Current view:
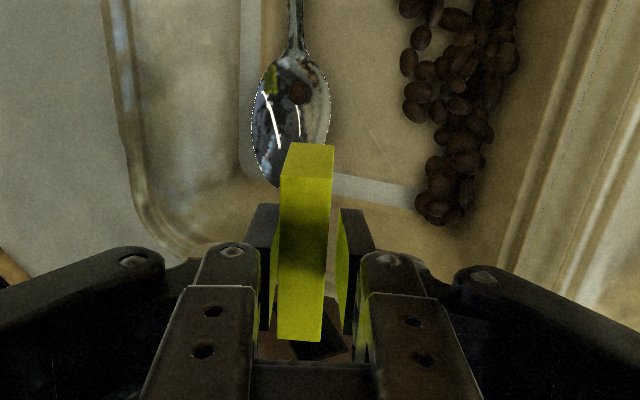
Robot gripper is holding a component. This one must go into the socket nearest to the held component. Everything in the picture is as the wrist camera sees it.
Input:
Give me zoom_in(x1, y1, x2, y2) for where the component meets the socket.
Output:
zoom_in(100, 60, 440, 400)
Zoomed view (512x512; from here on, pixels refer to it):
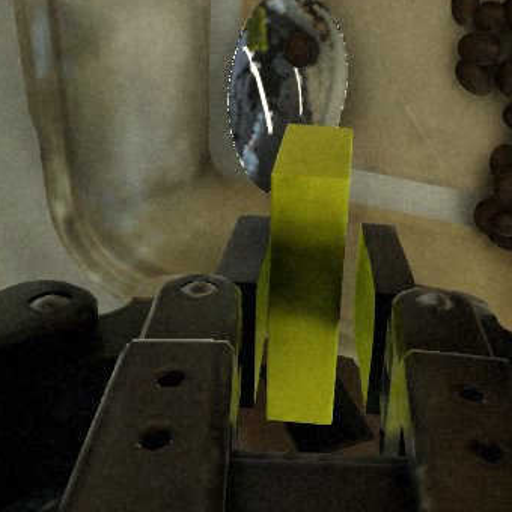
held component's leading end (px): [304, 379]
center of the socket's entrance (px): [313, 400]
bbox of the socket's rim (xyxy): [260, 355, 371, 455]
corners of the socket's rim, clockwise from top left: [260, 369], [321, 355], [371, 435], [302, 455]
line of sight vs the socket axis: 47°
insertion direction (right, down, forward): [-0.05, 0.89, 0.46]
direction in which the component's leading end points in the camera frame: [-0.06, 0.90, 0.44]
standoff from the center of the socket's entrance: 20.1 mm
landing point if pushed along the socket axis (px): [301, 441]
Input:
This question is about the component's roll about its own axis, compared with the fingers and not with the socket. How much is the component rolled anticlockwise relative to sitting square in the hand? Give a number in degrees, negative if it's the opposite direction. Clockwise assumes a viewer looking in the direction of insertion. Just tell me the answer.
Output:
-3
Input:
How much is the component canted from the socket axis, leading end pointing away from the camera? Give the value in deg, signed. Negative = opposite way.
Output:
-1
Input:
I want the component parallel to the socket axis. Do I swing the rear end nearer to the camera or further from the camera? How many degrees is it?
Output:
nearer, 1°
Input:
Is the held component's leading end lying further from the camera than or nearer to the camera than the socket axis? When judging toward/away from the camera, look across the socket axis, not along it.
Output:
nearer
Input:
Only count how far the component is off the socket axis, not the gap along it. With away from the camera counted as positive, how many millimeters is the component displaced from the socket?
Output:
-14.6 mm
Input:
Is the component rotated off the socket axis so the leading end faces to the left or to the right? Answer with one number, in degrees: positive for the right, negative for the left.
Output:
0
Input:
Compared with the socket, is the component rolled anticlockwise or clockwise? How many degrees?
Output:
clockwise, 26°
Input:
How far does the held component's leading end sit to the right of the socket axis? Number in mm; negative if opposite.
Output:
-2.5
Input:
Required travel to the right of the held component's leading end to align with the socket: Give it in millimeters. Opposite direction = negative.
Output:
+2.5
